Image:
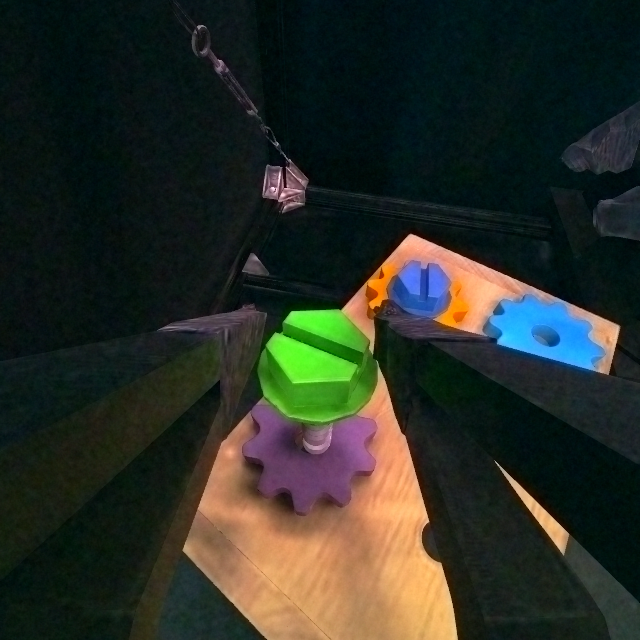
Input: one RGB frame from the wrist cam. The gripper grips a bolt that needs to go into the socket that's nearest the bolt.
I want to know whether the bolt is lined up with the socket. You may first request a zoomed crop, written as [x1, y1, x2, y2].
[230, 360, 380, 510]
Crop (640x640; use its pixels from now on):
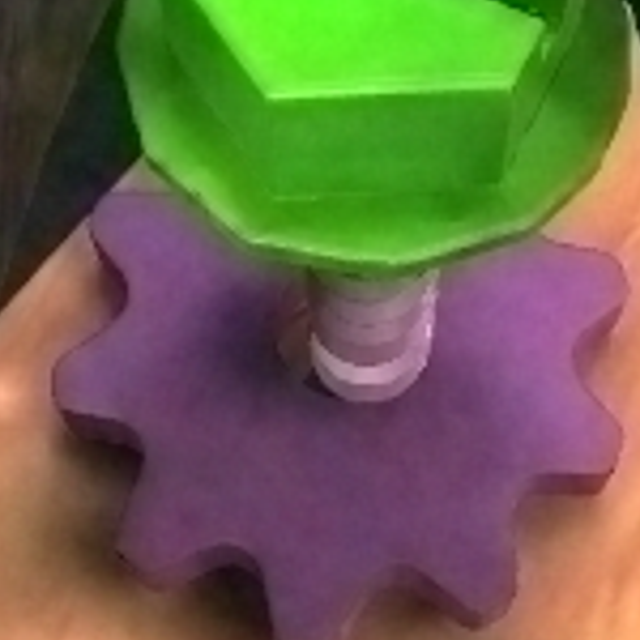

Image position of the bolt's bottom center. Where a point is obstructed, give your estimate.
(369, 345)

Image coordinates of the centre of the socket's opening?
(346, 323)

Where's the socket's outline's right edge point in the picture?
(417, 324)

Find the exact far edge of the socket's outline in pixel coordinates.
(347, 254)

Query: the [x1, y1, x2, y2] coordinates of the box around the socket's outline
[274, 254, 417, 397]

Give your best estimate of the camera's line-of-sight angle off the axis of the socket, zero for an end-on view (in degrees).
19

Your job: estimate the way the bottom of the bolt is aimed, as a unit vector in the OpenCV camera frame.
[-0.01, 0.68, 0.74]

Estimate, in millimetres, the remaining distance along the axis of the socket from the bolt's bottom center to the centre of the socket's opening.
3.5 mm

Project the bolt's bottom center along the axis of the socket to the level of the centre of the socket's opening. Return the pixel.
(369, 357)

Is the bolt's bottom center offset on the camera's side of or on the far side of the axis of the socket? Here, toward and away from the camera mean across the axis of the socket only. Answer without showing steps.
camera's side

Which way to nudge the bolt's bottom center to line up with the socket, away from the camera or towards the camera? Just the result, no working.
away

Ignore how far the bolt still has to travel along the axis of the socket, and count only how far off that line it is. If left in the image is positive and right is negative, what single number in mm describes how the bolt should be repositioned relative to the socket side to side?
+2.2 mm

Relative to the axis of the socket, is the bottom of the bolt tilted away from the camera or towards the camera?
towards

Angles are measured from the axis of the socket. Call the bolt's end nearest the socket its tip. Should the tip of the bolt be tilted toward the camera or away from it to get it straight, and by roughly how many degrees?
Away from the camera, 5°
